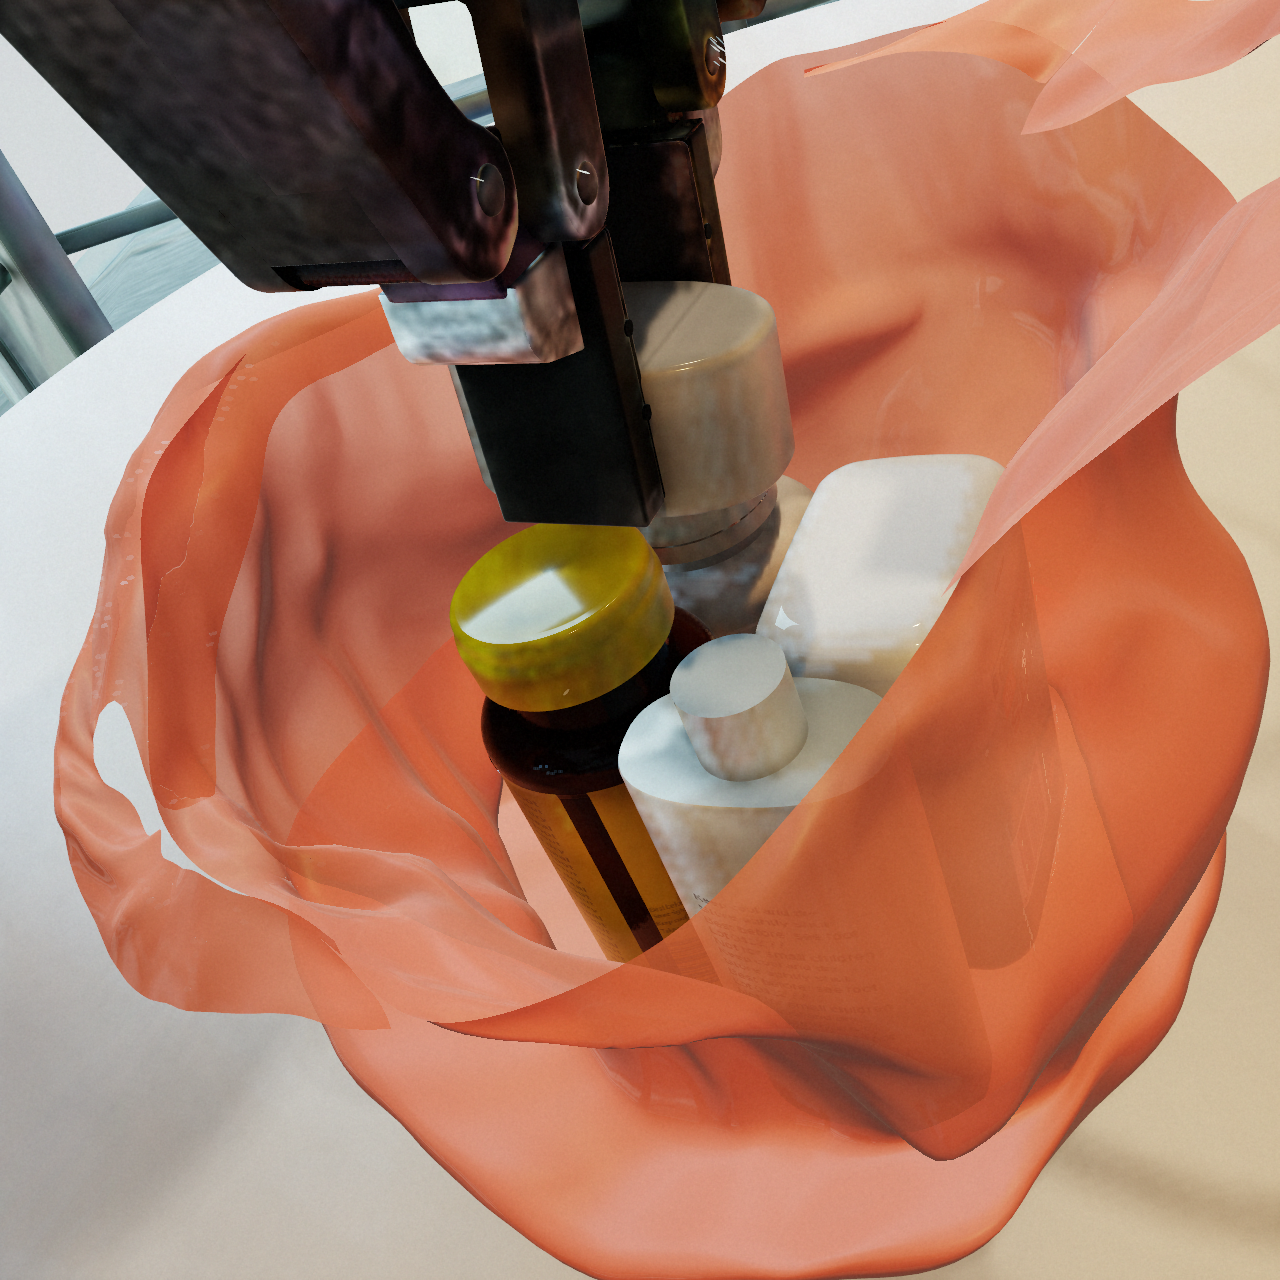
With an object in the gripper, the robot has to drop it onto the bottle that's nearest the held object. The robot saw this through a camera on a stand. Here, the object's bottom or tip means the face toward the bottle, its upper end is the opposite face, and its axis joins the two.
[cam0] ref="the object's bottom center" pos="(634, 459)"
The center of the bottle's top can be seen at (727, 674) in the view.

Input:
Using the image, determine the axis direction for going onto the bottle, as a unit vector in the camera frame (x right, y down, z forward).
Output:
[0.32, 0.73, 0.60]
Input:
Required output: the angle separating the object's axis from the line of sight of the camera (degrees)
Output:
60
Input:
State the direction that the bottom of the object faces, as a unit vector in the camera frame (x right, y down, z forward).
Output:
[0.20, 0.76, 0.62]
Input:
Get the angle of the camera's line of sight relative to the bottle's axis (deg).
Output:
50
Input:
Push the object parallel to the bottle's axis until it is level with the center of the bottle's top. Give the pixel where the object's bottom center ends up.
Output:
(704, 639)
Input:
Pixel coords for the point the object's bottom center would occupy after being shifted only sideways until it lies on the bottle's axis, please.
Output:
(655, 490)
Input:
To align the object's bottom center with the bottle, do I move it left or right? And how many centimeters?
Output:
0.12 cm right
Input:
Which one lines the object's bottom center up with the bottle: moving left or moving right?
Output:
right
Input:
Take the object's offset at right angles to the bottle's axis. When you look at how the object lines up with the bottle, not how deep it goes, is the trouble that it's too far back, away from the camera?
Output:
Yes
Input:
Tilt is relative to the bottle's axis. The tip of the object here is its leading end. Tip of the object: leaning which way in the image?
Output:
Left
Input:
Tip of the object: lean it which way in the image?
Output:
Right
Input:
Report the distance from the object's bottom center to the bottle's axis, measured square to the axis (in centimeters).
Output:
1.00
